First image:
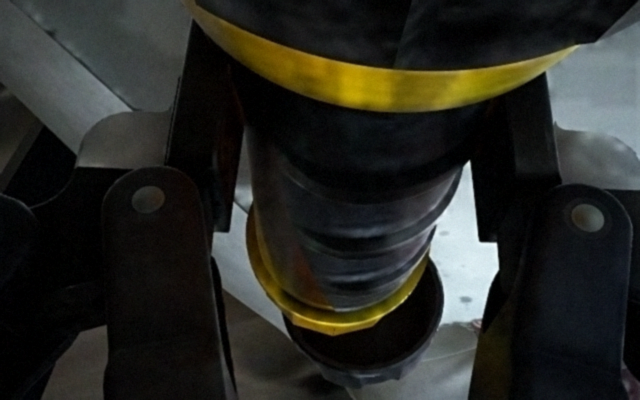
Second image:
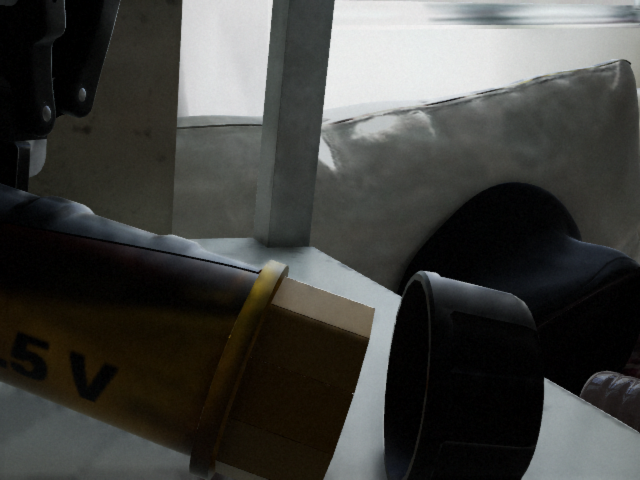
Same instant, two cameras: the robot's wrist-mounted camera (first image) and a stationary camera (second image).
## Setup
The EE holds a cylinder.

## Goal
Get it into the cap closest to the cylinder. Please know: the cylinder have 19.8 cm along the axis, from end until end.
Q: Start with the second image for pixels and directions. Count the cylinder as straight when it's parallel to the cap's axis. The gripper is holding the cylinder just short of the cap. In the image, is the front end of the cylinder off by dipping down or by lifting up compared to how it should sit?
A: down

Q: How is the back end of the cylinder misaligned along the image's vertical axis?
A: Tilted up

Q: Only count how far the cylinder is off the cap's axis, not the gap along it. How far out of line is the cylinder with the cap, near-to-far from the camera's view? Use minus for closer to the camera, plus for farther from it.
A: -5.6 mm

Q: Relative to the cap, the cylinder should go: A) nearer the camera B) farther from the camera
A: B

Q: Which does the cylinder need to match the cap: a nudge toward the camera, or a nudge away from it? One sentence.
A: It needs a nudge away from the camera.

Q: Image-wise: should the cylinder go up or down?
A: Up

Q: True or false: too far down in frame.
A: True
